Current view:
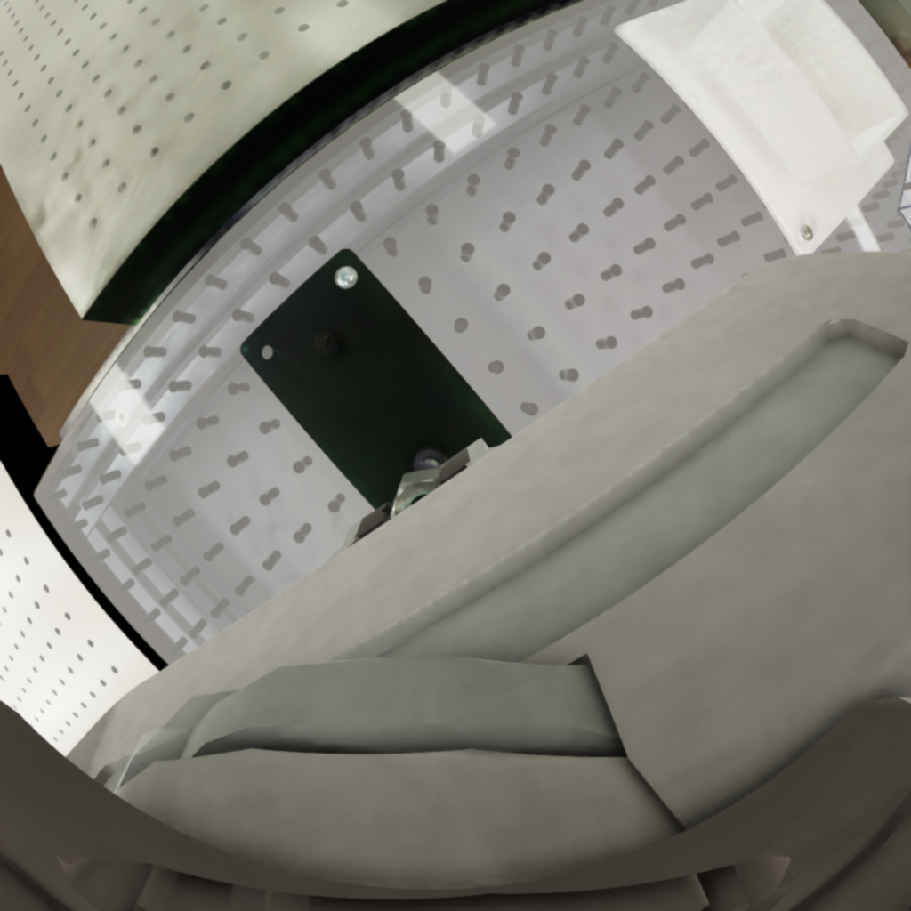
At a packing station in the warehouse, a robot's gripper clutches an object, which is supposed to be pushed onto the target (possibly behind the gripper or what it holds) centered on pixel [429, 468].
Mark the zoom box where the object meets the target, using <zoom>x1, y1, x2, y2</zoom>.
<zoom>350, 420, 490, 560</zoom>
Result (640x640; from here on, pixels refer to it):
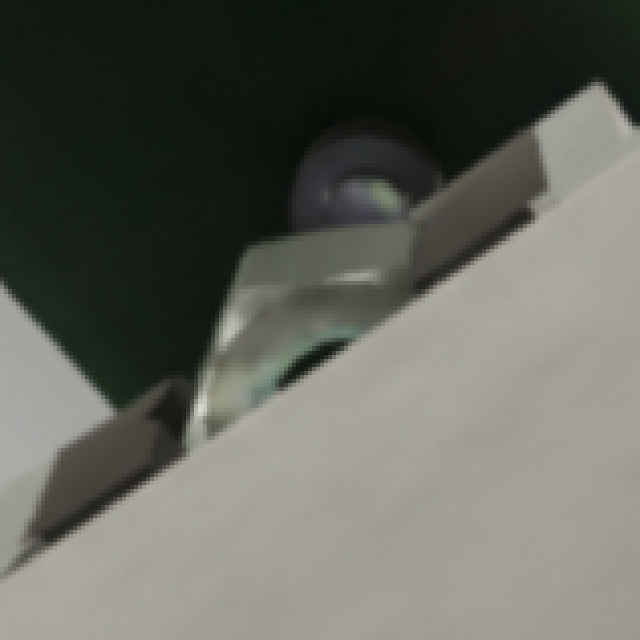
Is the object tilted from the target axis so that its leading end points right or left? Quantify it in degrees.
Left, 1°
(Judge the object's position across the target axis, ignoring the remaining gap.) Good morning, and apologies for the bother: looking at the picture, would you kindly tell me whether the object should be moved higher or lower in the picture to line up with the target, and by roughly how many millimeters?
Lower, by 2.3 mm
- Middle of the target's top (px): [365, 223]
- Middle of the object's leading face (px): [355, 364]
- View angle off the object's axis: 21°
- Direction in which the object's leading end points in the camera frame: [-0.04, -0.27, 0.96]
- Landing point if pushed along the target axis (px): [370, 198]
